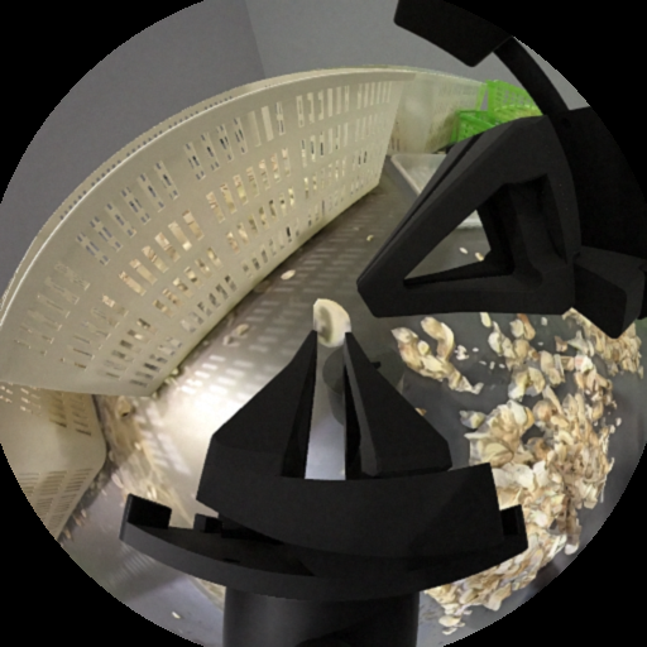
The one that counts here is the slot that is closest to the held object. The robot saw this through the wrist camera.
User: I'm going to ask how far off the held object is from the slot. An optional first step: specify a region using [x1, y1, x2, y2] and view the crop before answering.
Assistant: [260, 270, 410, 420]
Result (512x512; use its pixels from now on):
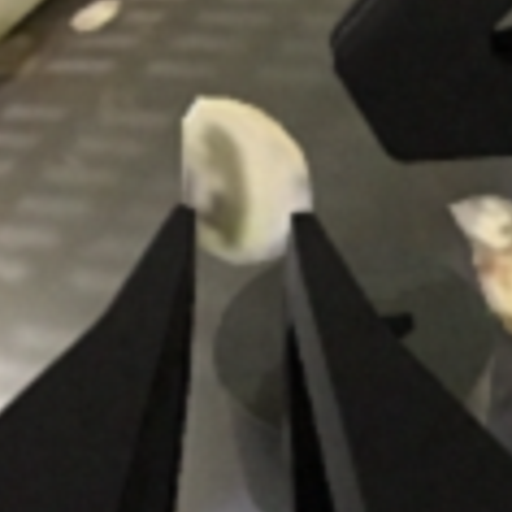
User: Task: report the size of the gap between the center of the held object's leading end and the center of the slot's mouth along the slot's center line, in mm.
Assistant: 23.4 mm
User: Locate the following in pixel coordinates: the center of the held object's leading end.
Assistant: [255, 260]
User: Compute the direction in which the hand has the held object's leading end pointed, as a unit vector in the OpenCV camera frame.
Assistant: [0.14, 0.70, 0.70]
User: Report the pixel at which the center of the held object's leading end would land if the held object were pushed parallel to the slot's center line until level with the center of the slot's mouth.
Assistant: [274, 364]
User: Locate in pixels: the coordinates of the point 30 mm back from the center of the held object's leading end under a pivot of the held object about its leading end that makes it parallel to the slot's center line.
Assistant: [224, 84]
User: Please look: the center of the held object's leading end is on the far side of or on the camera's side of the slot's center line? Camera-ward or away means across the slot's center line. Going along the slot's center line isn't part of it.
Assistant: Camera's side
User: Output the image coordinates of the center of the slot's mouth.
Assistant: [352, 331]
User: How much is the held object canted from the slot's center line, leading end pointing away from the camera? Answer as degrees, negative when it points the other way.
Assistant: 11
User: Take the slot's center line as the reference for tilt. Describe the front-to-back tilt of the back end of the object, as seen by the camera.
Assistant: Leaning toward the camera
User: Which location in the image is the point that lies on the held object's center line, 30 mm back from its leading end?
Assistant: [229, 107]
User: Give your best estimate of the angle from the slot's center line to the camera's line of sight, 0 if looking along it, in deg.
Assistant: 44°
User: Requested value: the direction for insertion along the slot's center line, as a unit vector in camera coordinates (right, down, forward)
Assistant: [0.16, 0.81, 0.56]
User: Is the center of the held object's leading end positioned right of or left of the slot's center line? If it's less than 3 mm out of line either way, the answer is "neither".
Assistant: Left
